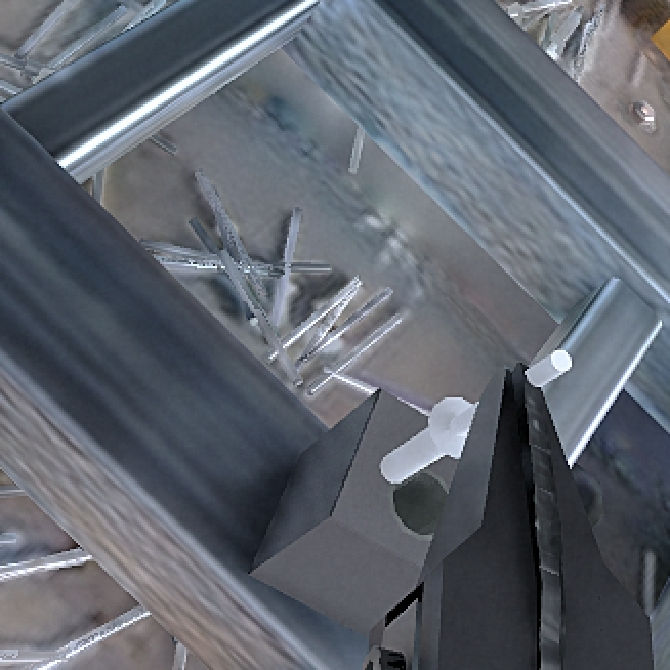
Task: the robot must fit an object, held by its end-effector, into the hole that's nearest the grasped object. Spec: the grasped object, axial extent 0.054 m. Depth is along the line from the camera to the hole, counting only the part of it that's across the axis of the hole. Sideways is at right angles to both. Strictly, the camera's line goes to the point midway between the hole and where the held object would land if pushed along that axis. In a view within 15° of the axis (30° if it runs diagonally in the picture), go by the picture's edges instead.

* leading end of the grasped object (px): (394, 468)
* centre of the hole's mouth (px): (421, 502)
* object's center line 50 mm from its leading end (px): (544, 370)
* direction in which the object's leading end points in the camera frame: [-0.40, 0.39, 0.83]
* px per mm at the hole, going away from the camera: 4.9
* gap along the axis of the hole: 0.94 cm
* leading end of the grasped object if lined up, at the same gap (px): (450, 484)
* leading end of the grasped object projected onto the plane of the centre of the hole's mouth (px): (367, 486)
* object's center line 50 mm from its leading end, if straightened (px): (577, 338)
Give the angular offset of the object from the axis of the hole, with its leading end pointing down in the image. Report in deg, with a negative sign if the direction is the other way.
-1.3
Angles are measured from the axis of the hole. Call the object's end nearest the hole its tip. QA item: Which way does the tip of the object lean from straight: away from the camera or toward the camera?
The tip leans 8.5° away from the camera.
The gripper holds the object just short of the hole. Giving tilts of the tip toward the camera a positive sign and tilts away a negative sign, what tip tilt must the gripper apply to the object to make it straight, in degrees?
+8.5°
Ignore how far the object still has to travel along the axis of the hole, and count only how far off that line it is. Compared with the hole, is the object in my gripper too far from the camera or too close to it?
It's too close to the camera.
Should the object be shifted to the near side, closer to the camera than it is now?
No
